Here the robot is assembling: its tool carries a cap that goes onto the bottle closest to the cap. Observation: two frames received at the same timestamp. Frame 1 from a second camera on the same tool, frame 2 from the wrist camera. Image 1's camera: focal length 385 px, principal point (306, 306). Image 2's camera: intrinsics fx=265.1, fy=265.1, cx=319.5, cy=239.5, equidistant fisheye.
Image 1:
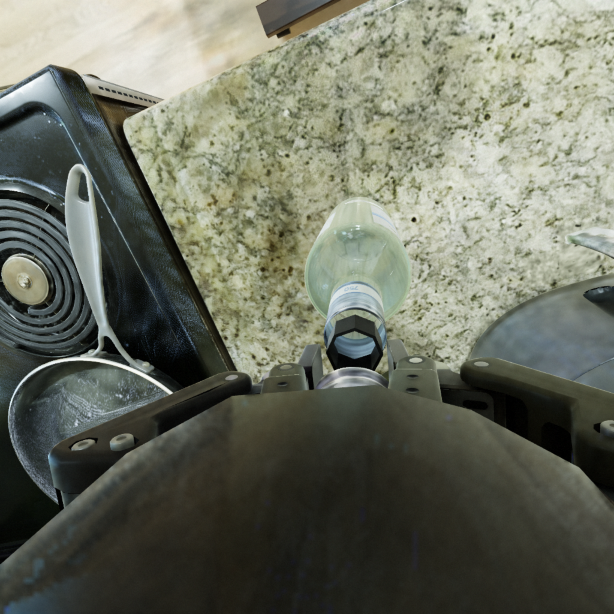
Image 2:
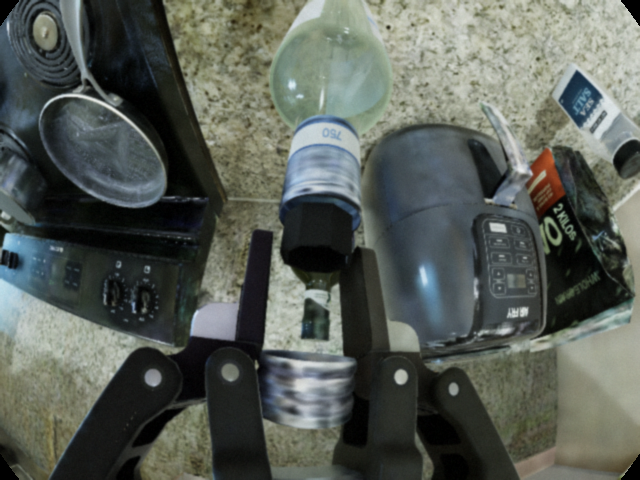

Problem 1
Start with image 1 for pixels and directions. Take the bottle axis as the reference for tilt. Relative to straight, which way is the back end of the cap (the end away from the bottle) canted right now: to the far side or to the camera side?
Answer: Far side
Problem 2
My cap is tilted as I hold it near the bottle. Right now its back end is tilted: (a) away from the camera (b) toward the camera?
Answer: a
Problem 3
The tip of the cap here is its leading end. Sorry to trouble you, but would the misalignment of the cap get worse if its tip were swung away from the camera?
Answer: No
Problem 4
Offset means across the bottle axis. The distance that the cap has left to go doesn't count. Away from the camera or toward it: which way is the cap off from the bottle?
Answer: away
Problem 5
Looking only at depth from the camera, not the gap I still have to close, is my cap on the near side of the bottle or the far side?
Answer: It's on the far side.
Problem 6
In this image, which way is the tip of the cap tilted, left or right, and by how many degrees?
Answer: Left, 2 degrees
